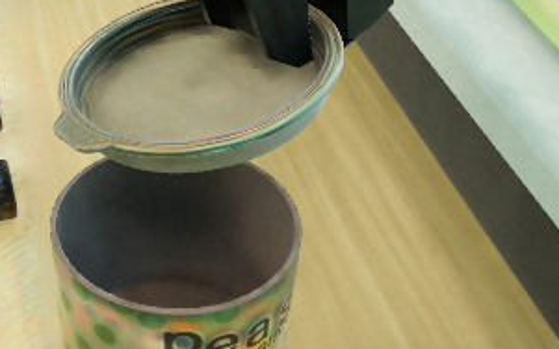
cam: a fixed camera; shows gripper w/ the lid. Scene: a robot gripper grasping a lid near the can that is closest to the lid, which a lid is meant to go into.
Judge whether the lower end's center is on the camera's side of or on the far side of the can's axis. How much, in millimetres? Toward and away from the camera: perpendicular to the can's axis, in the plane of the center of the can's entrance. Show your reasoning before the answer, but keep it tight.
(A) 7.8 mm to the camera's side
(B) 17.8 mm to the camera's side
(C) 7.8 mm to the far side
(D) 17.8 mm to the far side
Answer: Lower end at [200, 93], can at [173, 219]
Gap along the axis ≈ 33.8 mm
Pushed straight in, it lands at [195, 199]
Its miss has a component of 20.6 px away from the camera
Scale that way ≈ 2.63 px/mm
Offset = 20.6 / 2.63 = 7.8 mm
So: C
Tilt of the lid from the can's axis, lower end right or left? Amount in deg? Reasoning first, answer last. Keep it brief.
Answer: Lower end at [200, 93]
10 mm back along its center line: [193, 58]
If it were straight, that would be at [201, 58]
The difference has a component of 8.2 px left
At about 4.43 px/mm, that's 8.2 / 4.43 = 1.9 mm
Its top leans asin(1.9 / 10) = 11° that way, so its lower end points right
So: right, 11°
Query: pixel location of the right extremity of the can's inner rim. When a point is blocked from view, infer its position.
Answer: [295, 224]
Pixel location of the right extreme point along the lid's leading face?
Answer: [329, 76]
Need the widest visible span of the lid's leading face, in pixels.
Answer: 253 px
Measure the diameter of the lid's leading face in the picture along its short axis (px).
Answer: 141 px
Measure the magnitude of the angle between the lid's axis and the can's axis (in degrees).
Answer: 11°
